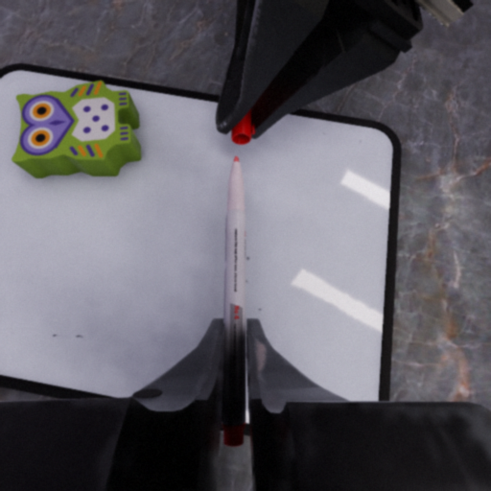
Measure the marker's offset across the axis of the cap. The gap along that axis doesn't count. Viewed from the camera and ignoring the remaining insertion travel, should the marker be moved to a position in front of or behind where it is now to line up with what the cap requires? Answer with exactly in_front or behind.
in_front

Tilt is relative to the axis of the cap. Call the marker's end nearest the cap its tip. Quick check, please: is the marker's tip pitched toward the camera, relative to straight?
No

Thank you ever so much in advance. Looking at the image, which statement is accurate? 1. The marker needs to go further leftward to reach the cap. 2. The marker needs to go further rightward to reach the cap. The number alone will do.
2

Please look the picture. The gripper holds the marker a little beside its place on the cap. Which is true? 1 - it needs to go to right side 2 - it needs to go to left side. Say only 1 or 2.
1
